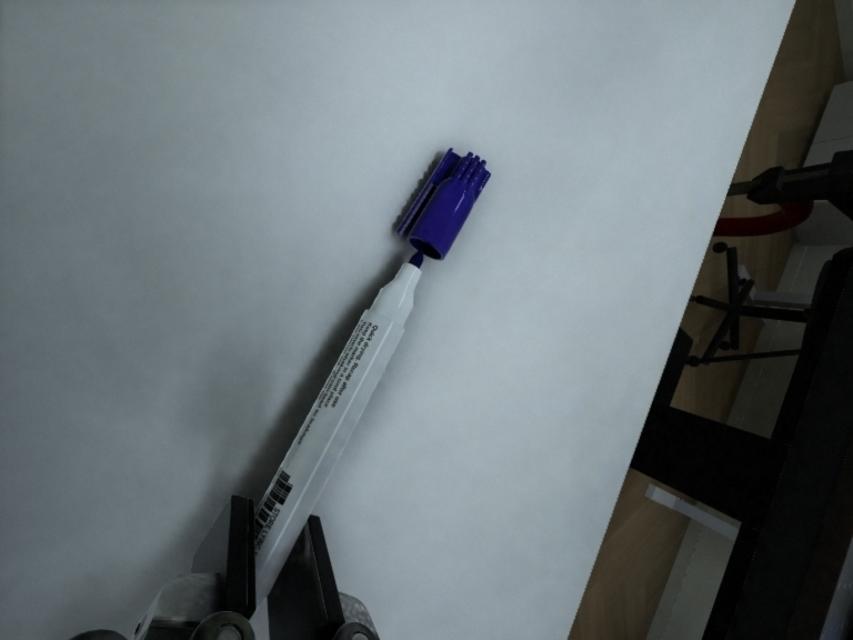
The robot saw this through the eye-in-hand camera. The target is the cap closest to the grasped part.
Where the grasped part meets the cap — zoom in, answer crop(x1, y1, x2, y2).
crop(350, 200, 470, 320)
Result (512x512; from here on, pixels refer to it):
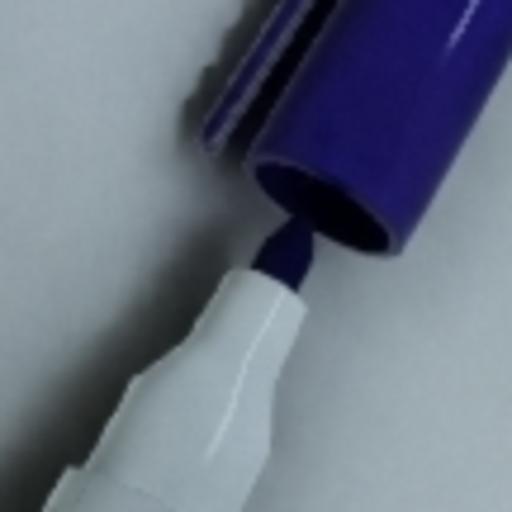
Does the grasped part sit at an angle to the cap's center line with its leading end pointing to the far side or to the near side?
far side
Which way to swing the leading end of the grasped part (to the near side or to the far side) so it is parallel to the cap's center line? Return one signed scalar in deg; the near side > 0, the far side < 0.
+4.5
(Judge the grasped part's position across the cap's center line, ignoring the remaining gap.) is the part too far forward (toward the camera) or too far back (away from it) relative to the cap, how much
too far forward, 2.1 mm
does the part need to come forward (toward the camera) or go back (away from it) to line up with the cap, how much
back, 2.1 mm
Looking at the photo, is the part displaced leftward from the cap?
Yes
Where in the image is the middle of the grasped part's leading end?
(307, 216)
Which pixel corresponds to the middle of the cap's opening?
(322, 208)
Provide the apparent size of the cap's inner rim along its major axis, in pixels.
155
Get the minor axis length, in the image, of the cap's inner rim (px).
48
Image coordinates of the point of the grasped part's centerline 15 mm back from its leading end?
(226, 369)
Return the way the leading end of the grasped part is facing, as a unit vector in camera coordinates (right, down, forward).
[0.44, -0.87, 0.22]
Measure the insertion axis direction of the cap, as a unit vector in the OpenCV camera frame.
[0.48, -0.86, 0.15]
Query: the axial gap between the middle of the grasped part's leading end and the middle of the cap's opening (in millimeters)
2.0
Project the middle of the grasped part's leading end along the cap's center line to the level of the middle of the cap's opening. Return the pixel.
(318, 197)
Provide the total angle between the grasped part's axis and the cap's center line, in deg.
5.0
